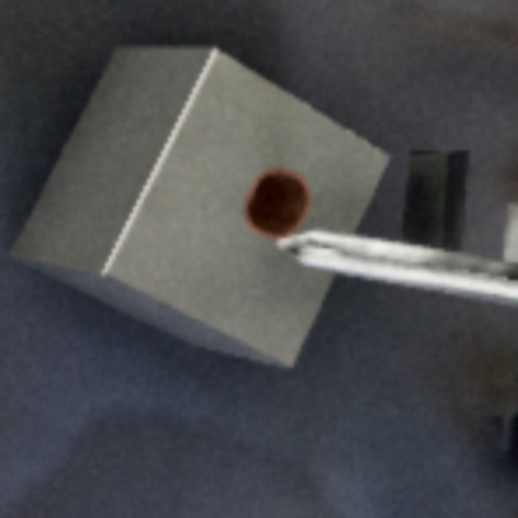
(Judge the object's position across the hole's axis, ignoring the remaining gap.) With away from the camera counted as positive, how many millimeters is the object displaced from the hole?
-0.7 mm

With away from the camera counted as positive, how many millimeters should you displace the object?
0.7 mm

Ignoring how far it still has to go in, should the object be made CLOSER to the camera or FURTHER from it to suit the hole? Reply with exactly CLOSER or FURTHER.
FURTHER

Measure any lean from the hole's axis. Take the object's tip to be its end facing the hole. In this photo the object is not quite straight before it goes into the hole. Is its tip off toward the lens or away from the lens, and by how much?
Toward the lens, 14°

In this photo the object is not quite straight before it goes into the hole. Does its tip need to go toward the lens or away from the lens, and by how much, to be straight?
Away from the lens, 14°

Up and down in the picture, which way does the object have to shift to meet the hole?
Up
